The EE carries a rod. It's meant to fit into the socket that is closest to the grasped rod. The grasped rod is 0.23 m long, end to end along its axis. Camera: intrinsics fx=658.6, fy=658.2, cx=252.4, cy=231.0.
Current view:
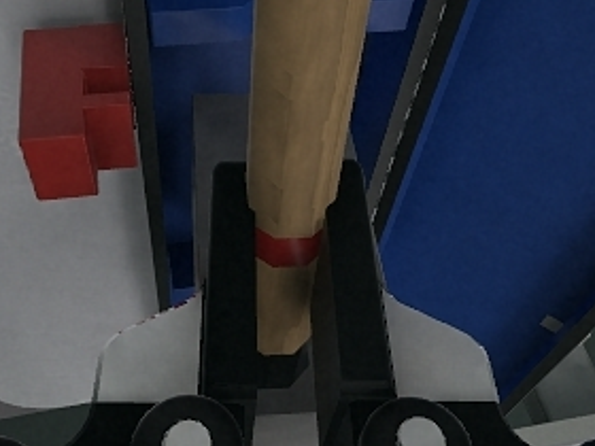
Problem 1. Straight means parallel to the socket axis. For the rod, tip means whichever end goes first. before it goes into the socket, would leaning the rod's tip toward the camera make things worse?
yes

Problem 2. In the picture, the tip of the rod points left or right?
right

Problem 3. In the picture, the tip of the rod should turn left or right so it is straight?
left

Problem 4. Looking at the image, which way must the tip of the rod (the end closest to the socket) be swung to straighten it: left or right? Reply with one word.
left
